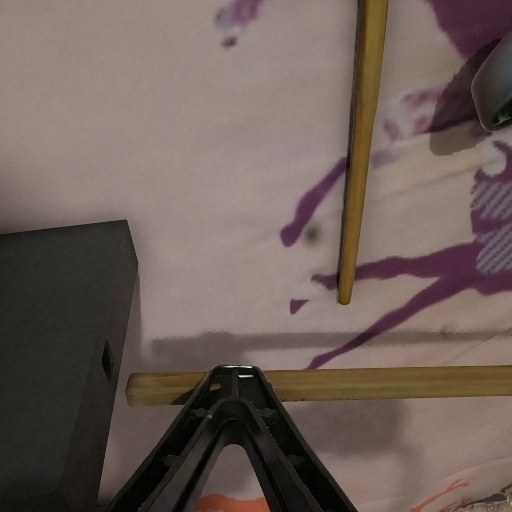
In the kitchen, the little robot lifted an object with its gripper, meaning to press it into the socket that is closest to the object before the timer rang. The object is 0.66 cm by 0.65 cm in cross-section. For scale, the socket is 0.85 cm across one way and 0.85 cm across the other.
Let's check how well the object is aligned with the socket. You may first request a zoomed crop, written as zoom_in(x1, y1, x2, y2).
zoom_in(70, 310, 230, 470)
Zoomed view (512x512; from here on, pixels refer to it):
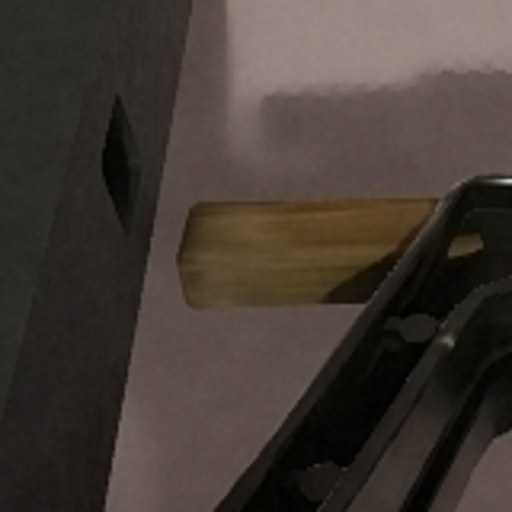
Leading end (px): (185, 255)
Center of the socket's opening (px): (122, 164)
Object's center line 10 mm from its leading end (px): (306, 252)
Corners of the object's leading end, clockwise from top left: (188, 198), (198, 250), (183, 313), (172, 261)
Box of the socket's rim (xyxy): [99, 88, 143, 243]
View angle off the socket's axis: 74°
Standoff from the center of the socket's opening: 2.2 mm
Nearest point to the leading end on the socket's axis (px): (150, 160)
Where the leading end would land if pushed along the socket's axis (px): (159, 259)
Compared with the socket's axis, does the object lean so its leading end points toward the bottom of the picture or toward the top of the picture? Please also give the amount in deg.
7° up
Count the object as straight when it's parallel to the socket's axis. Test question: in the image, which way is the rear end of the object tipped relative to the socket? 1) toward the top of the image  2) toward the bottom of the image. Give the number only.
2
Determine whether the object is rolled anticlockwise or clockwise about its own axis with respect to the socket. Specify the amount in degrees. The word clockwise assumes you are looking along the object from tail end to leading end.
0°
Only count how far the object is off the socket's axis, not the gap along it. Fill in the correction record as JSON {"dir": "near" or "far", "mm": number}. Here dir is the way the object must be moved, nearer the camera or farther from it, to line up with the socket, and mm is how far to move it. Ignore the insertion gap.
{"dir": "near", "mm": 8.9}
